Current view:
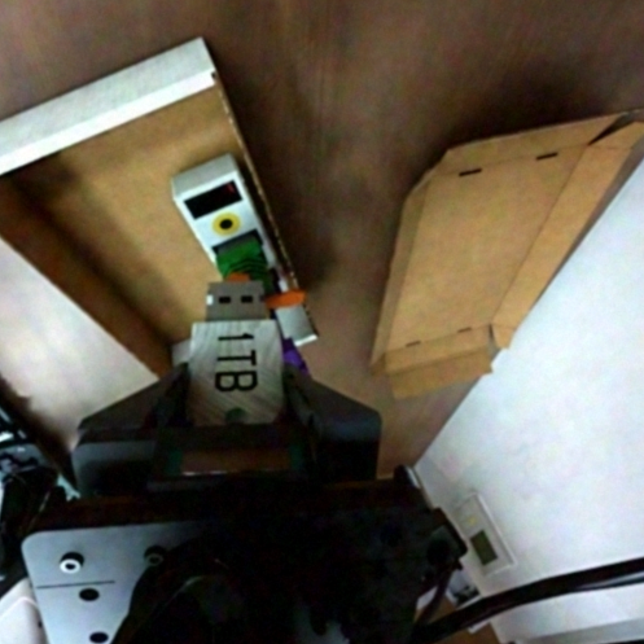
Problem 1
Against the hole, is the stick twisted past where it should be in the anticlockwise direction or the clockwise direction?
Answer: clockwise
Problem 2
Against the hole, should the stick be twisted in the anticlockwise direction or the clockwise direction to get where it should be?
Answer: anticlockwise
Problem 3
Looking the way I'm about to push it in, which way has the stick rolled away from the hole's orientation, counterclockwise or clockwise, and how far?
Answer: Clockwise, 19.6°.
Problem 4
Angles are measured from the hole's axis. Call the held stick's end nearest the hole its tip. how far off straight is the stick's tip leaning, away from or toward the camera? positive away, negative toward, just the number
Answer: +9.1°
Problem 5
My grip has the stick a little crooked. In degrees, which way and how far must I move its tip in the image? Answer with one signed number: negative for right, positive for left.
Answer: 9.1°
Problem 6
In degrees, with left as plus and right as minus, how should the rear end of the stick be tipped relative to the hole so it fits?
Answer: -9.1°
